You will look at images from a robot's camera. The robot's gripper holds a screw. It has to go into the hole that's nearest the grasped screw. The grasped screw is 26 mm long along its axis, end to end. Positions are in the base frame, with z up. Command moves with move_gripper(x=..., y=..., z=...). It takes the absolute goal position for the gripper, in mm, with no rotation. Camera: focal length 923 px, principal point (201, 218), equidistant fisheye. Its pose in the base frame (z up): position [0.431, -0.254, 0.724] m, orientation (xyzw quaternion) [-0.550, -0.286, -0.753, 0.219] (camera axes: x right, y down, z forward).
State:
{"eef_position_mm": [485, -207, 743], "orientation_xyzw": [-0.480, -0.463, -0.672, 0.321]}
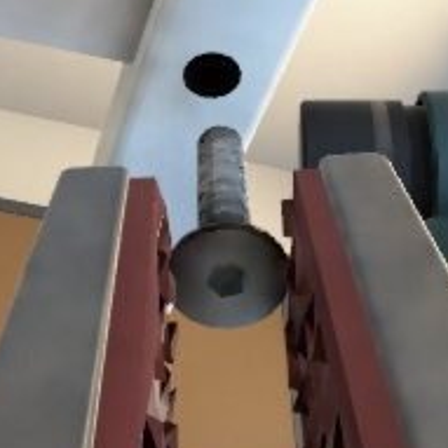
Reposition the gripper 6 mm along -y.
move_gripper(x=485, y=-213, z=743)
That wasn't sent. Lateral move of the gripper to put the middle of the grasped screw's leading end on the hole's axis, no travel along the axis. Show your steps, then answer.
Now at [485, -207, 743]
Move by [-3, 0, -2]
x: 485 - 3 = 482
y: -207 + 0 = -207
z: 743 - 2 = 741
=> move_gripper(x=482, y=-207, z=741)
